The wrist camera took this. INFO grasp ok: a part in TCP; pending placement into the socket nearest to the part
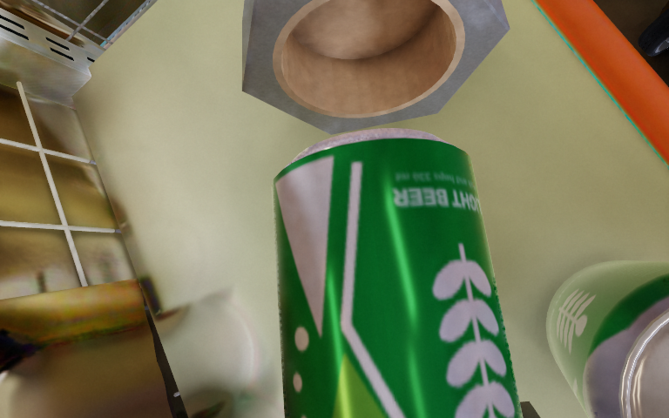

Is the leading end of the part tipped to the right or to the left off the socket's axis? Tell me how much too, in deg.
0°
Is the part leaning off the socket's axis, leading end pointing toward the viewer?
yes
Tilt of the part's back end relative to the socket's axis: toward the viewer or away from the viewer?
away
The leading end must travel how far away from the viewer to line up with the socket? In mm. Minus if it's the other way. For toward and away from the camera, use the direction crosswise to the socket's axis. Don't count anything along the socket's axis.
+5
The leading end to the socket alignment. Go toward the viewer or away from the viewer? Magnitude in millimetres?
away, 5 mm
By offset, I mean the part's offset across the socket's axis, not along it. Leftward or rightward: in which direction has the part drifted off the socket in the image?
Leftward
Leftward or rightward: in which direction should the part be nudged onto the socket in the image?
Rightward
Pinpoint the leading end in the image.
(367, 162)
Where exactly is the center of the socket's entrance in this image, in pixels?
(367, 63)
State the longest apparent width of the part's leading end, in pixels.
163 px
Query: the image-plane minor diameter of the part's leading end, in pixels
61 px
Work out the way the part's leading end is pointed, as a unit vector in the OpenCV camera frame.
[-0.10, -0.96, 0.27]
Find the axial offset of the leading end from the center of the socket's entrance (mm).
44 mm
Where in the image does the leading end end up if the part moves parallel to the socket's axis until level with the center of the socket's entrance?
(354, 55)
